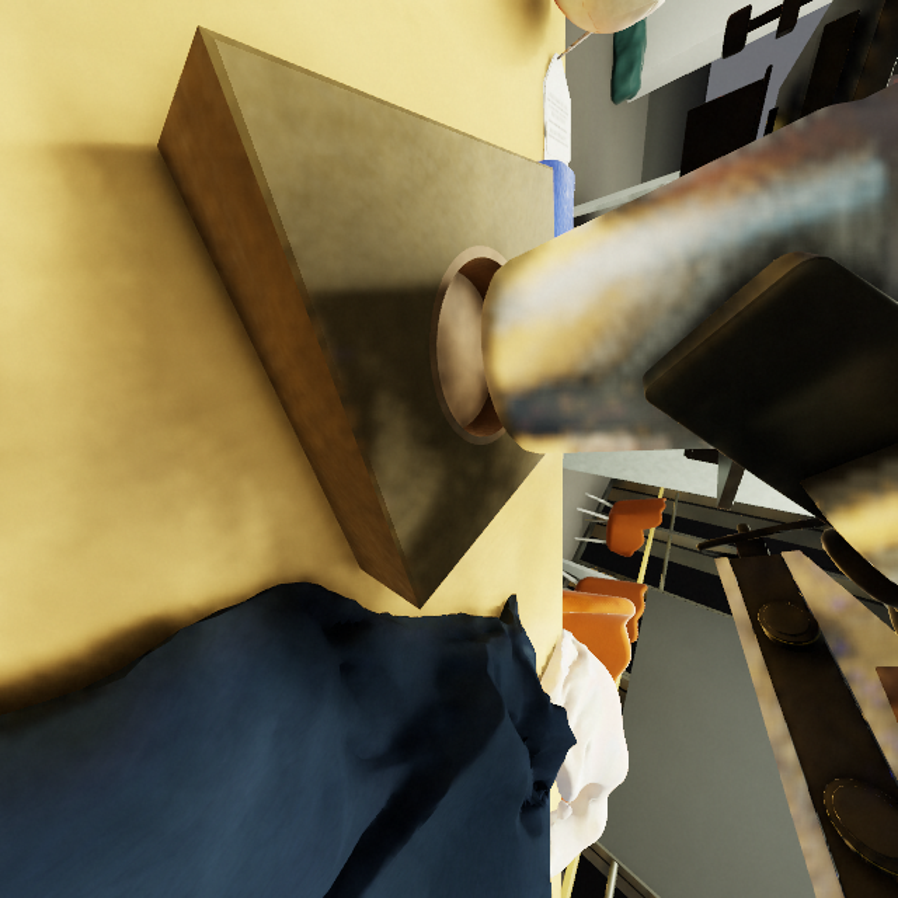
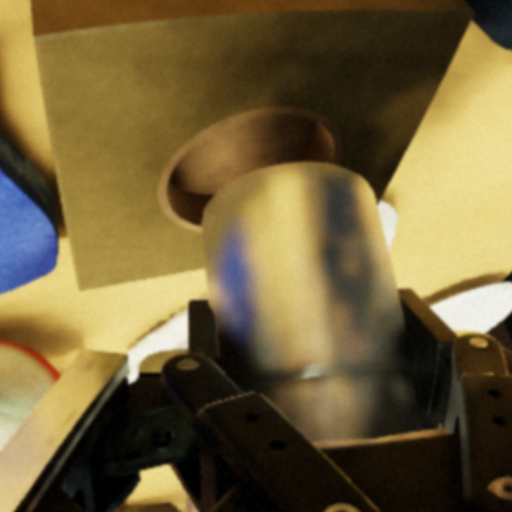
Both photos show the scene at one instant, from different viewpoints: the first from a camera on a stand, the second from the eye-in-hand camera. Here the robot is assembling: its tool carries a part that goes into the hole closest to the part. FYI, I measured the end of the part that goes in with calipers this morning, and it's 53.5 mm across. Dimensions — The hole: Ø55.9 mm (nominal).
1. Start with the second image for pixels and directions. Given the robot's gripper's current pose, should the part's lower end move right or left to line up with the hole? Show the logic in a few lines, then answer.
Leading end at (286, 199), hole at (252, 176)
Gap along the axis ≈ 12.2 mm
Pushed straight in, it lands at (273, 169)
Its miss has a component of 22.1 px right
Scale that way ≈ 3.14 px/mm
Offset = 22.1 / 3.14 = 7.0 mm
Answer: Left
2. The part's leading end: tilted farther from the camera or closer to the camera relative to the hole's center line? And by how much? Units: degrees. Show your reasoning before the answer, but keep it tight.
If it were straight, the part would be seen about 58° from end-on
It's seen about 64° from end-on
Its tail end leans 64 - 58 = 6° farther from the camera, so its leading end points closer to the camera
Answer: Closer, 6°
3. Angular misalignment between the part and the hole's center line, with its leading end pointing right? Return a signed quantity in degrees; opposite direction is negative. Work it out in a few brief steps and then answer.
Leading end at (286, 199)
50 mm back along its center line: (311, 361)
If it were straight, that would be at (345, 348)
The difference has a component of 36.5 px left
At about 3.66 px/mm, that's 36.5 / 3.66 = 10.0 mm
Its tail end leans asin(10.0 / 50) = 12° that way, so its leading end points right
Answer: 12
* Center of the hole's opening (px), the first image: (491, 354)
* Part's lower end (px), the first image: (516, 366)
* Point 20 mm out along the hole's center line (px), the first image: (550, 351)
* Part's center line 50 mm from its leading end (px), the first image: (752, 311)
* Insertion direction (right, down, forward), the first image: [-0.78, -0.15, 0.61]
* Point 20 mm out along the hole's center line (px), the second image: (272, 228)
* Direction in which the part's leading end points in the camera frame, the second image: [-0.08, -0.92, 0.38]
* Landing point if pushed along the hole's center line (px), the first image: (482, 367)
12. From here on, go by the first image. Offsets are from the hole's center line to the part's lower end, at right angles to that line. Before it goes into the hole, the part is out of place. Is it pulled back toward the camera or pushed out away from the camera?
Pulled back
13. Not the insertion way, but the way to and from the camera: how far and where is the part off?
5.9 mm too close to the camera
